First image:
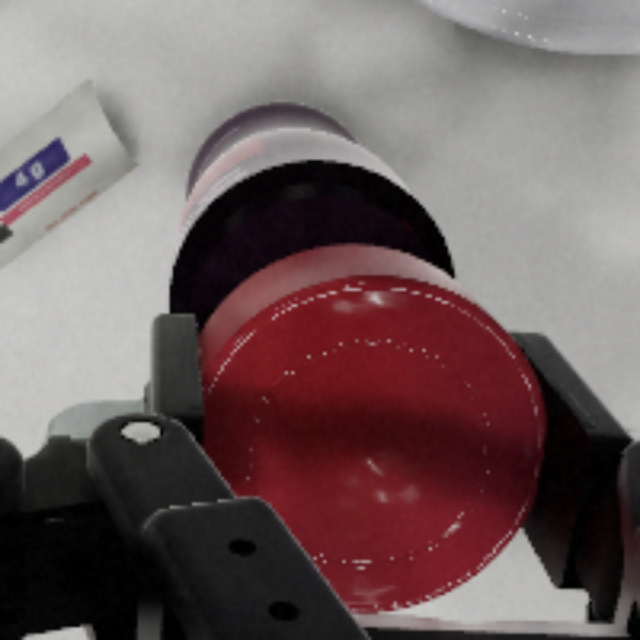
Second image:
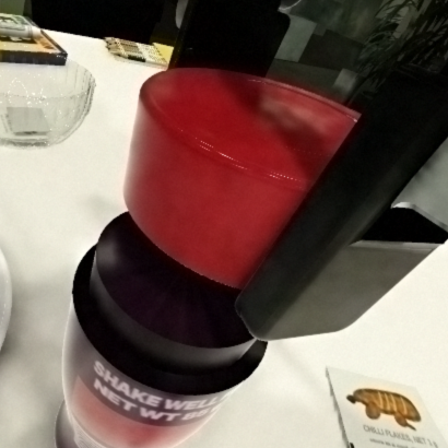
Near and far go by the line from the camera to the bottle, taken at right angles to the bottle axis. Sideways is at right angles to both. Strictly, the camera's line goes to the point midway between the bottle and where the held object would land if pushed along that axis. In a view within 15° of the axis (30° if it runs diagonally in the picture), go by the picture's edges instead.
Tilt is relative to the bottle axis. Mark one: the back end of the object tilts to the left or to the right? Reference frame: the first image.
right
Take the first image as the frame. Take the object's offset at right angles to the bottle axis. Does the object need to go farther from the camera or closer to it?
Closer to the camera, by 9 mm.
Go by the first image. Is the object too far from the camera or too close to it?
Too far from the camera, by 9 mm.
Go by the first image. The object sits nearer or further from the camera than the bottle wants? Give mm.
Further, 9 mm.
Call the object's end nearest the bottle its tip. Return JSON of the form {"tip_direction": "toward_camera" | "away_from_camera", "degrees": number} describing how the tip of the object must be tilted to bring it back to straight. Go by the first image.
{"tip_direction": "toward_camera", "degrees": 1.7}
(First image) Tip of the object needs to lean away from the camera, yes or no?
No
